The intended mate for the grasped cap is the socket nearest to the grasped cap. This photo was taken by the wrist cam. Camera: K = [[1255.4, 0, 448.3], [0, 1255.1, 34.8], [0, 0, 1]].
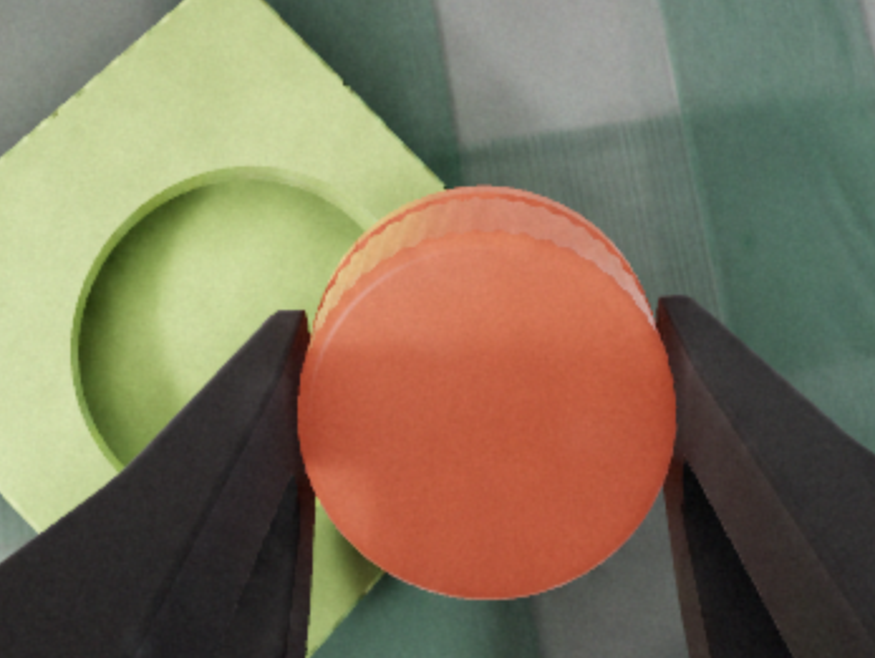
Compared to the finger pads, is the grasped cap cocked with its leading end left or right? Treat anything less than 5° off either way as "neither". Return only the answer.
neither

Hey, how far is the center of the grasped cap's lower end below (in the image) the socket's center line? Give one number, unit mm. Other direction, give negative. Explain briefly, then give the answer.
Leading end at (483, 355), socket at (251, 338)
Gap along the axis ≈ 8.8 mm
Pushed straight in, it lands at (463, 356)
Its miss has a component of 17.1 px down in the image
Scale that way ≈ 10.18 px/mm
Offset = 17.1 / 10.18 = 1.7 mm
Answer: 1.7

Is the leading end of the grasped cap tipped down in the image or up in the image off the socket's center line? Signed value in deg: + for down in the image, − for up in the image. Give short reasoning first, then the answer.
Leading end at (483, 355)
10 mm back along its center line: (485, 393)
If it were straight, that would be at (509, 354)
The difference has a component of 39.1 px down in the image
At about 11.73 px/mm, that's 39.1 / 11.73 = 3.3 mm
Its rear end leans asin(3.3 / 10) = 19° that way, so its leading end points up in the image
Answer: -19

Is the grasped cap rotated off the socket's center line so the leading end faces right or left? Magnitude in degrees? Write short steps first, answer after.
Leading end at (483, 355)
10 mm back along its center line: (485, 393)
If it were straight, that would be at (509, 354)
The difference has a component of 22.3 px left
At about 11.01 px/mm, that's 22.3 / 11.01 = 2.0 mm
Its rear end leans asin(2.0 / 10) = 12° that way, so its leading end points right
Answer: right, 12°

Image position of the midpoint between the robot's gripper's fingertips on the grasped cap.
(483, 355)

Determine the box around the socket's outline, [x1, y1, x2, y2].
[70, 165, 422, 523]

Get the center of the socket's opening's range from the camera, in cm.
13.0 cm

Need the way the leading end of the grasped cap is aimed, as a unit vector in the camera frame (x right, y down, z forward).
[0.01, -0.08, 1.00]
